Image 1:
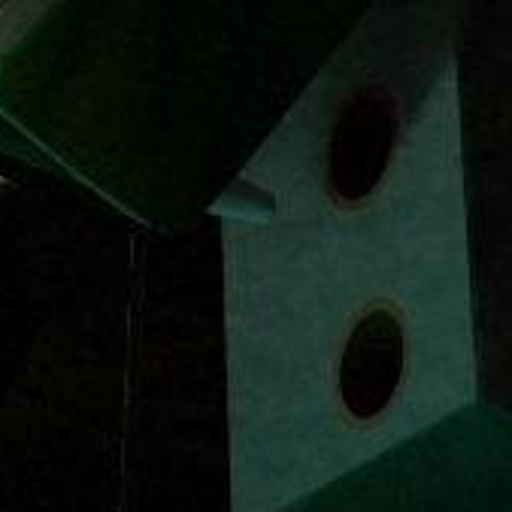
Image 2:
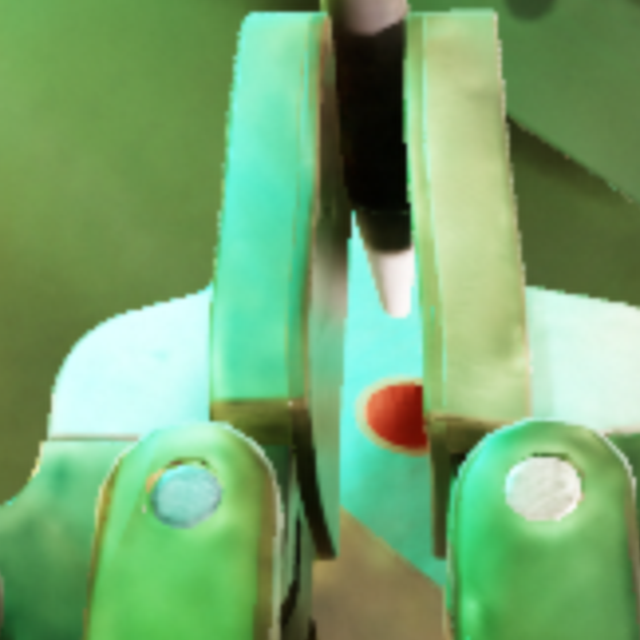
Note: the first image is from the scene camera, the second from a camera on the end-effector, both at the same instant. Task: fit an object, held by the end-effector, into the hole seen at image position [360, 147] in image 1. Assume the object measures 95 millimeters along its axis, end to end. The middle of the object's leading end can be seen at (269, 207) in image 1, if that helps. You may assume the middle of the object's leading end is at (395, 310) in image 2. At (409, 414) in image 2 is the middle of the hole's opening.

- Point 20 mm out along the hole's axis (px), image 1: (160, 65)
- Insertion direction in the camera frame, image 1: [0.80, 0.33, 0.50]
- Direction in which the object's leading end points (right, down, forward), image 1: [0.81, 0.32, 0.49]
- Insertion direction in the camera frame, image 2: [0.14, 0.76, 0.63]
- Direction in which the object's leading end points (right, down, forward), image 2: [0.13, 0.77, 0.62]
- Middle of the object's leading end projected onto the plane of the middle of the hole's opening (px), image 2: (401, 360)
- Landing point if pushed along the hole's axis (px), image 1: (329, 231)
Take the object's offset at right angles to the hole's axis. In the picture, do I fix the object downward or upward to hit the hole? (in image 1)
Fix it upward in the picture.
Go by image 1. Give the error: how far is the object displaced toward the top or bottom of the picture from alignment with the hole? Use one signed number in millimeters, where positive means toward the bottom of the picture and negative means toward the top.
+6.9 mm
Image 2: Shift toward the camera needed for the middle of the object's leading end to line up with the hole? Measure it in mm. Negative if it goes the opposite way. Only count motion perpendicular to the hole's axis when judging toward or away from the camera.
6.9
